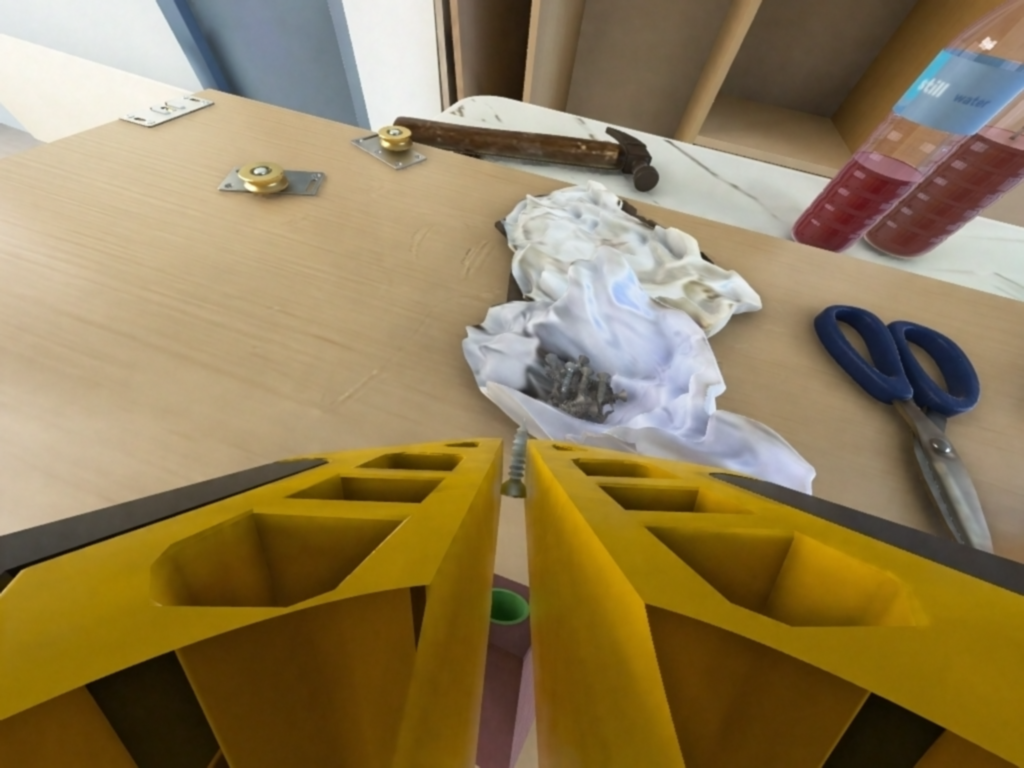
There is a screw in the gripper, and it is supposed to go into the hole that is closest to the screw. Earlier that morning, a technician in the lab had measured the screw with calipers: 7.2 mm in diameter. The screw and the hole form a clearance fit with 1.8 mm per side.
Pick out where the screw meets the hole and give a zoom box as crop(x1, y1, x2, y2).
crop(320, 400, 660, 740)
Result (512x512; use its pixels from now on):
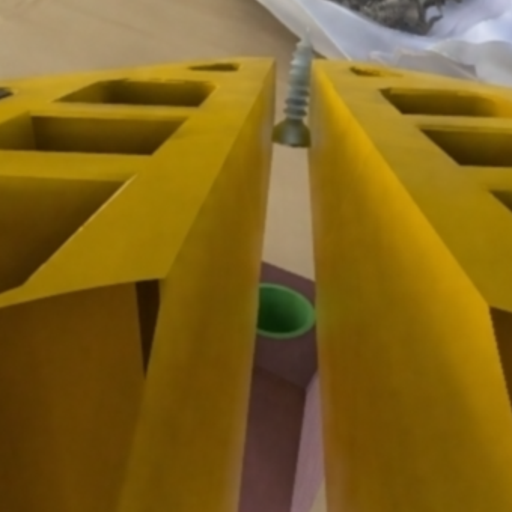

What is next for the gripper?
Move the screw 5.0 mm further from the camera. Then guide it straight in.

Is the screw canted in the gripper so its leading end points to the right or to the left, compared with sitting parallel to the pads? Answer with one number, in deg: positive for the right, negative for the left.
-7
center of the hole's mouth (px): (272, 308)
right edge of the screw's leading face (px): (315, 148)
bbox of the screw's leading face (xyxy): [265, 136, 315, 152]
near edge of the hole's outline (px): (269, 332)
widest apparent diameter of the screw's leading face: 51 px
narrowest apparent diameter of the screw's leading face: 13 px
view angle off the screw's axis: 75 degrees
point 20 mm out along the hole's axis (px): (292, 169)
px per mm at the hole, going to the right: 6.8
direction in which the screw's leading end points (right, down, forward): [-0.15, 0.99, -0.08]
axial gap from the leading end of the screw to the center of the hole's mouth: 24.9 mm
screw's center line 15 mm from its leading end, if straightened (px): (305, 38)
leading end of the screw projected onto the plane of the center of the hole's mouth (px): (263, 329)
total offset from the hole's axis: 5.0 mm
